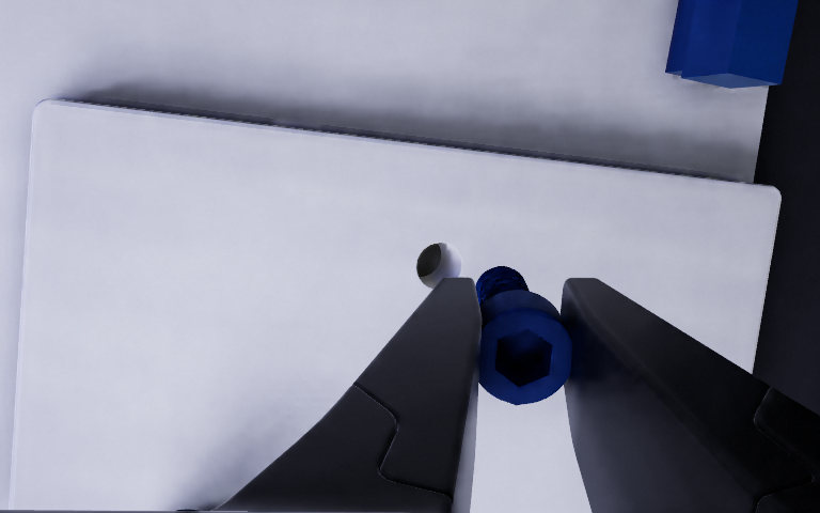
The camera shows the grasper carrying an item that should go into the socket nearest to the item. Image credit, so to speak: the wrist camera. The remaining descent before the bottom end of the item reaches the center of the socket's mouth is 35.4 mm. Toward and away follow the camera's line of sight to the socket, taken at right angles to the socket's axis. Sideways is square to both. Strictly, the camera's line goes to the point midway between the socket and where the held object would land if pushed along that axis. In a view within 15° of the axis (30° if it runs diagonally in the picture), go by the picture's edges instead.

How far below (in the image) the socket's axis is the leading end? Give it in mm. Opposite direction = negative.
-1
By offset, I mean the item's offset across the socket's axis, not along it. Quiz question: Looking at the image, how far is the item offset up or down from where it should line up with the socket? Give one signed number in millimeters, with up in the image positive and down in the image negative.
+1 mm
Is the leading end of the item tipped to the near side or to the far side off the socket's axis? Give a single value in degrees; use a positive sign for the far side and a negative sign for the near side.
10
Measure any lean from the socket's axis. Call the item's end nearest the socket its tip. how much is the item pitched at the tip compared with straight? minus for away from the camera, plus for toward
-10°
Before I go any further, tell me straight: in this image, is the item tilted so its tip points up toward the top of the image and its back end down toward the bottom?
Yes
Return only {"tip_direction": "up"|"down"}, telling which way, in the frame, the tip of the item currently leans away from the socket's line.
{"tip_direction": "up"}
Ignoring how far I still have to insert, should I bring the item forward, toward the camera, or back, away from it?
I should bring it back.
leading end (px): [500, 290]
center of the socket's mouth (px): [439, 266]
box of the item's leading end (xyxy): [473, 264, 526, 315]
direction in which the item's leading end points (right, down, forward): [0.01, -0.25, 0.97]
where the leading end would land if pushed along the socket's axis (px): [436, 257]
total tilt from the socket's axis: 16 deg
